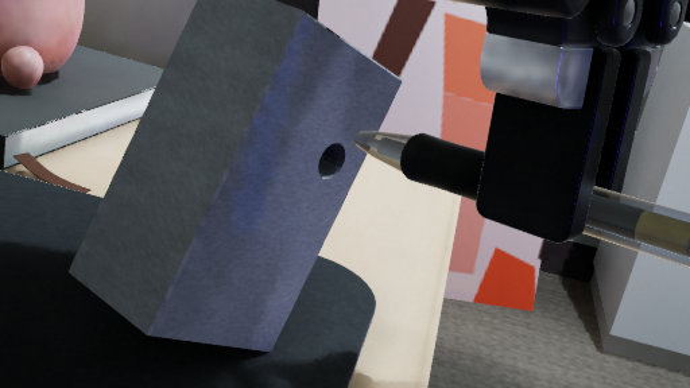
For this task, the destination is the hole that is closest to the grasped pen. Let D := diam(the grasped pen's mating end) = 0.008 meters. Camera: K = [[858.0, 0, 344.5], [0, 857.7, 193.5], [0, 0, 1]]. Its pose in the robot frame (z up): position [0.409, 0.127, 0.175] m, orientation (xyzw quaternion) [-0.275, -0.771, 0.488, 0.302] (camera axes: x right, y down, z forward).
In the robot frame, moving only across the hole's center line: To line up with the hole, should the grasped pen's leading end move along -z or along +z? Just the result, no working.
-z
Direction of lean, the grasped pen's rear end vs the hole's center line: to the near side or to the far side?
near side
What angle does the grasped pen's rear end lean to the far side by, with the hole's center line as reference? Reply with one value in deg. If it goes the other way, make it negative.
-2
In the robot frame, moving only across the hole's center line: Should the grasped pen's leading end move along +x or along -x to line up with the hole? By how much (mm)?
+x, 0.2 mm
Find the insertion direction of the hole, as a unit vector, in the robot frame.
[0.00, -1.00, 0.00]
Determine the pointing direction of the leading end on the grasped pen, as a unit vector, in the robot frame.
[0.01, -0.99, -0.11]
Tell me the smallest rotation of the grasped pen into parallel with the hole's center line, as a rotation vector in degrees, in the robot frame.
[-6, 0, 0]
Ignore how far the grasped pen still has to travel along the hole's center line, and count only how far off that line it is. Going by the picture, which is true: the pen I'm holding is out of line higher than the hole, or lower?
higher
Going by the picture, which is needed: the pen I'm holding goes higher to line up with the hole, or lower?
lower
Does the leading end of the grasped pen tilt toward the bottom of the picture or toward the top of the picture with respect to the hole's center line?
down
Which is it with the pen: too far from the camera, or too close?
Too close to the camera, 3.0 mm.
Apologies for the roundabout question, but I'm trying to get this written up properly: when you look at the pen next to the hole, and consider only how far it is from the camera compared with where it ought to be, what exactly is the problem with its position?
It's too close to the camera
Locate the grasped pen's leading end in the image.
x=359, y=138
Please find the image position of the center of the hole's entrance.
x=332, y=161
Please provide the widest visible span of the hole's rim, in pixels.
38 px
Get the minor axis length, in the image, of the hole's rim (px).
23 px
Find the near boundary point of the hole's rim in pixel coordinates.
x=321, y=156
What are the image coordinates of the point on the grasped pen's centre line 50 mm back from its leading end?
x=539, y=194
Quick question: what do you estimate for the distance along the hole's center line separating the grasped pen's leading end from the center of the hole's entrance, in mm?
7.0 mm
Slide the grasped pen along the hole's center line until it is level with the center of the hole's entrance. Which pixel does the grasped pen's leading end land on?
x=338, y=129
